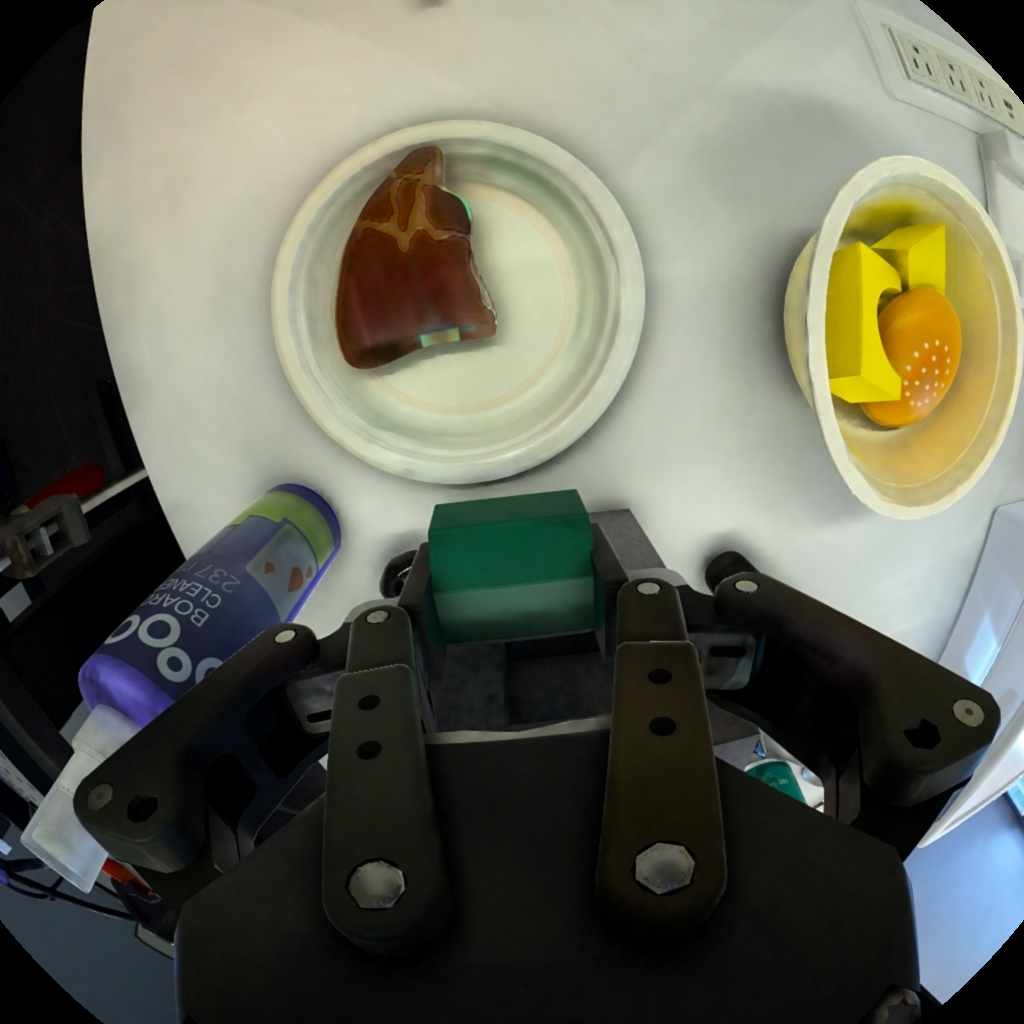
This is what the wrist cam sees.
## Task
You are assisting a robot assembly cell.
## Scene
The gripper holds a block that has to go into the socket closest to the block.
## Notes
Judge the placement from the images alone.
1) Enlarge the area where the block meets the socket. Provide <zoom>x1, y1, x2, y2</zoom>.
<zoom>370, 400, 840, 870</zoom>
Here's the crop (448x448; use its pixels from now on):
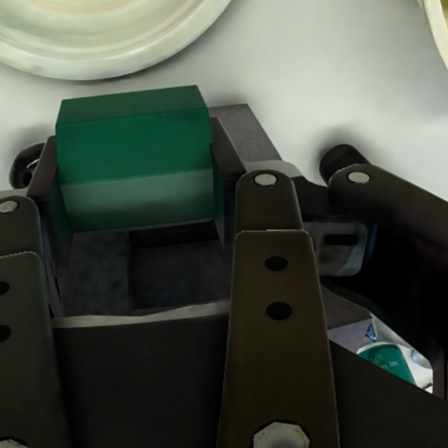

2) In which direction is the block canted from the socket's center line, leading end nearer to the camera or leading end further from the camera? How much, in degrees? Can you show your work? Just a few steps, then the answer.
If it were straight, the block would be seen about 51° from end-on
It's seen about 51° from end-on
Its rear end leans 51 - 51 = 0°
Answer: 0°

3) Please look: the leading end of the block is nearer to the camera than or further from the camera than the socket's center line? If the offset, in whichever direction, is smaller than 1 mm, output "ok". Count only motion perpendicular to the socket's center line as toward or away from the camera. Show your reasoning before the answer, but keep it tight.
Leading end at [143, 212], socket at [196, 251]
Gap along the axis ≈ 4.4 mm
Pushed straight in, it lands at [144, 223]
Its miss has a component of 32.2 px further from the camera
Scale that way ≈ 2.15 px/mm
Offset = 32.2 / 2.15 = 15.0 mm
Answer: Further

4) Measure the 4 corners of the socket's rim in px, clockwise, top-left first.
[125, 217], [247, 203], [281, 289], [127, 310]

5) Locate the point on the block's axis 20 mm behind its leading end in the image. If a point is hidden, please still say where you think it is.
[136, 159]

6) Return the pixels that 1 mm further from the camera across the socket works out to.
2.3

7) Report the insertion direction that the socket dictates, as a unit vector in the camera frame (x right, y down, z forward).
[0.10, 0.91, 0.41]

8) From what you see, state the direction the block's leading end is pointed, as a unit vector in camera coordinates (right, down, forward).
[0.10, 0.90, 0.42]

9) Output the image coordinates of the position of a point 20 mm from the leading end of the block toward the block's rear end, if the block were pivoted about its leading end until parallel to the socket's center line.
[136, 159]

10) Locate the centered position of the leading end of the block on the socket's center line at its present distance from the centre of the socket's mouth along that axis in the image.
[195, 240]
